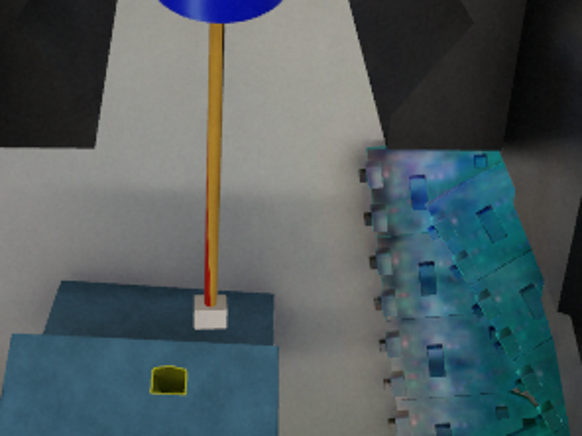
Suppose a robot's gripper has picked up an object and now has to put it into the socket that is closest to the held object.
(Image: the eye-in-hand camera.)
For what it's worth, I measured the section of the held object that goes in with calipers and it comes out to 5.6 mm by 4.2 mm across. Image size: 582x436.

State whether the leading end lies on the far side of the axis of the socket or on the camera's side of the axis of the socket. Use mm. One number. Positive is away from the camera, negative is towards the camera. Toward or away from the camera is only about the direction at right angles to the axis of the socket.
-0.8

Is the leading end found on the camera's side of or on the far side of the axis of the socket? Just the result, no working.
camera's side

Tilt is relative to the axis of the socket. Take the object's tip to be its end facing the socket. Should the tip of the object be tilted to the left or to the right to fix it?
The tip should be tilted to the right.

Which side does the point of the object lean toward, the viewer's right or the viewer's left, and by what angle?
The viewer's left, 2°

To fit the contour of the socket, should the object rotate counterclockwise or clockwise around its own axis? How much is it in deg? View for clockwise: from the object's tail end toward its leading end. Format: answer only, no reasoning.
clockwise, 5°

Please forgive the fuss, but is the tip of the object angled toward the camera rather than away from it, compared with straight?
Yes

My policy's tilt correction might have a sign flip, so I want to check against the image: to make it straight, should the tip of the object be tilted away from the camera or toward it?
The tip should be tilted away from the camera.
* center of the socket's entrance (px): [169, 379]
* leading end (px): [209, 320]
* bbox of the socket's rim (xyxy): [152, 367, 185, 393]
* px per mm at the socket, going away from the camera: 5.2
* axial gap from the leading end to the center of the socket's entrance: 34.4 mm
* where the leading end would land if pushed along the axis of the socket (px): [209, 381]
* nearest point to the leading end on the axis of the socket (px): [163, 318]
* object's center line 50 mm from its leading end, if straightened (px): [210, 192]
